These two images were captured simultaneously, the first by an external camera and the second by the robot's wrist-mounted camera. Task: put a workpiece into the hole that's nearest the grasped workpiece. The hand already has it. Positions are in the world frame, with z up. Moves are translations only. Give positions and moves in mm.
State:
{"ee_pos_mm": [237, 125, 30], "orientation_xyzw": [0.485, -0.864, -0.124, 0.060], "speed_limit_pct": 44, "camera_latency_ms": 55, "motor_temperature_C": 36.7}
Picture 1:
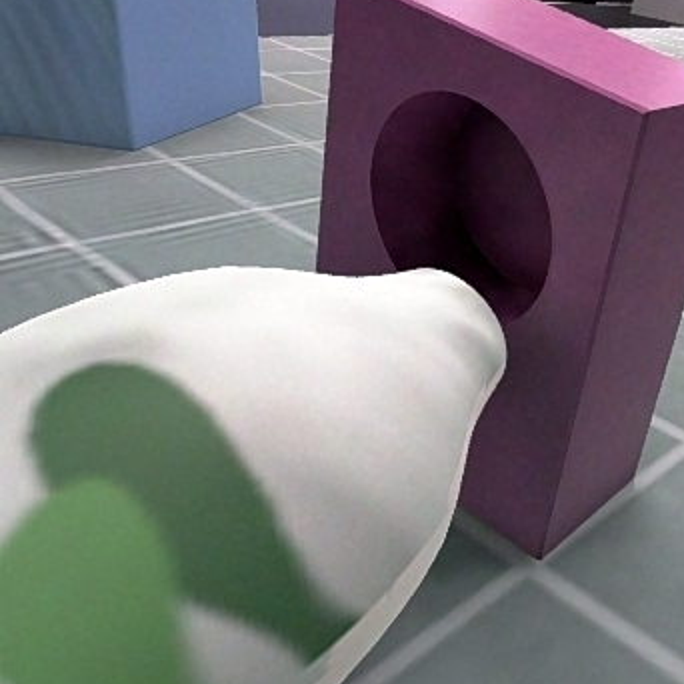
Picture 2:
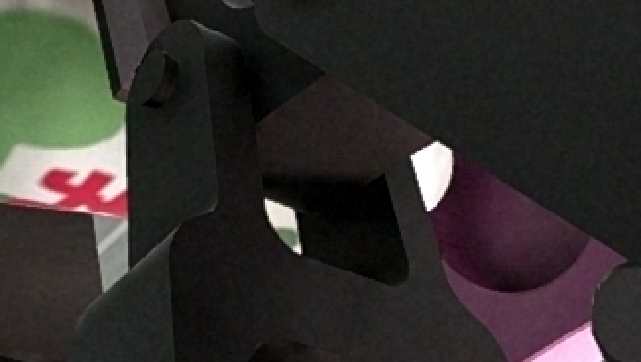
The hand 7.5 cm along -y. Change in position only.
[0, -75, 0]
